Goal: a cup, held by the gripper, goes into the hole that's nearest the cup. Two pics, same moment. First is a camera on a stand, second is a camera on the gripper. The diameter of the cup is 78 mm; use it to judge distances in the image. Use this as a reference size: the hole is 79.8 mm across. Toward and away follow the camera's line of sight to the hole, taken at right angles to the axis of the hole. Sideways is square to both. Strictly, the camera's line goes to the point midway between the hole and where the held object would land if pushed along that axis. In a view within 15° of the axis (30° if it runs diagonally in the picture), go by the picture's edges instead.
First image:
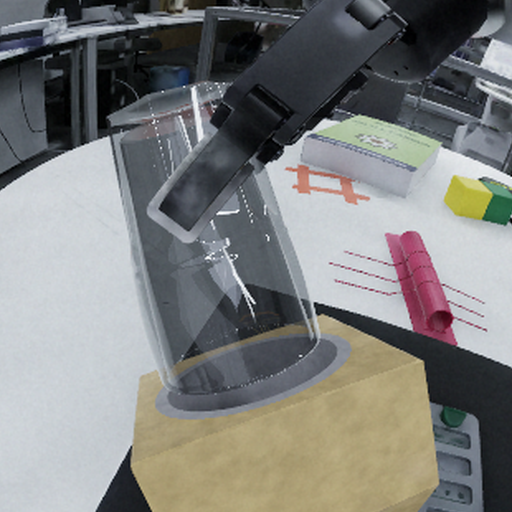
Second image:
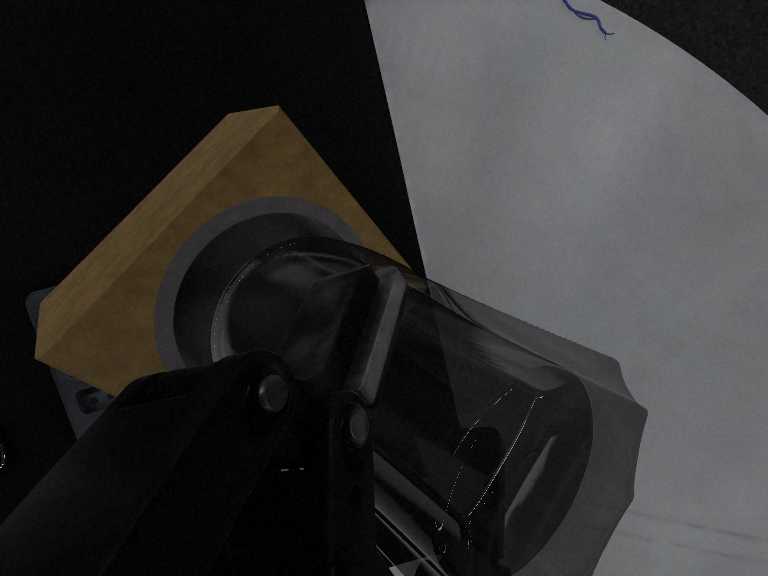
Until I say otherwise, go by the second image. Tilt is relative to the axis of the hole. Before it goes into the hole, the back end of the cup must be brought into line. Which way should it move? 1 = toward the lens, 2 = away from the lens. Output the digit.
2
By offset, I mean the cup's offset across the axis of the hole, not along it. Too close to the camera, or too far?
Too far.
